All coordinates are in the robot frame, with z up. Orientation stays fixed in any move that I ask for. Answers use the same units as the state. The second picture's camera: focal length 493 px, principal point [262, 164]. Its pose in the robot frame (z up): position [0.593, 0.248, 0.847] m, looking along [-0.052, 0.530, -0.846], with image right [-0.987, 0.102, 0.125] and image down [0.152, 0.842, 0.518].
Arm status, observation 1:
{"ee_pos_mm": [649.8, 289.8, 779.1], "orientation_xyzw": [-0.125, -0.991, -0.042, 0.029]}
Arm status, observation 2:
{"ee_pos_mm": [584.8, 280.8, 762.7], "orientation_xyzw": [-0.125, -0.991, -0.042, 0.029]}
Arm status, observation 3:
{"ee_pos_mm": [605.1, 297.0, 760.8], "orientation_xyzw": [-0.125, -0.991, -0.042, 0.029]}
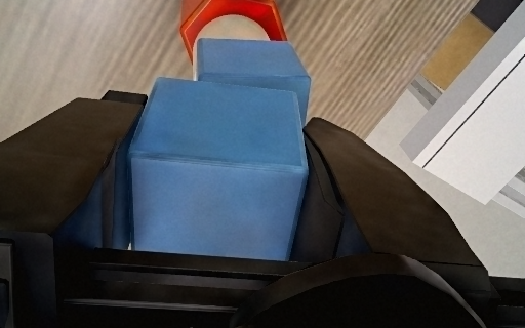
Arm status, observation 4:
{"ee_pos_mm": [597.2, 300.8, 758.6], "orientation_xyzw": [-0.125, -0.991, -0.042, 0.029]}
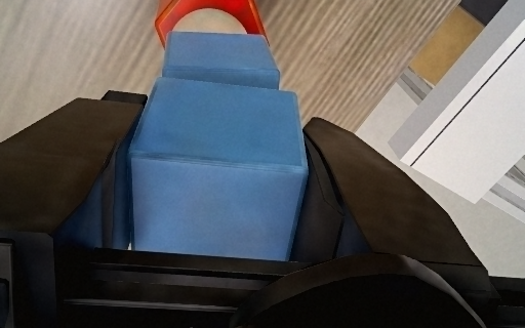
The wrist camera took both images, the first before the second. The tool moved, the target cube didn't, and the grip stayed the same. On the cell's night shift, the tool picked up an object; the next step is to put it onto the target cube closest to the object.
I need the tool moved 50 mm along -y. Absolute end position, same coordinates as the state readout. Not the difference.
[597.2, 250.8, 758.6]
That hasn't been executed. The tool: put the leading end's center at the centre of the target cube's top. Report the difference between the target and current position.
[-0.1, 1.8, -13.2]
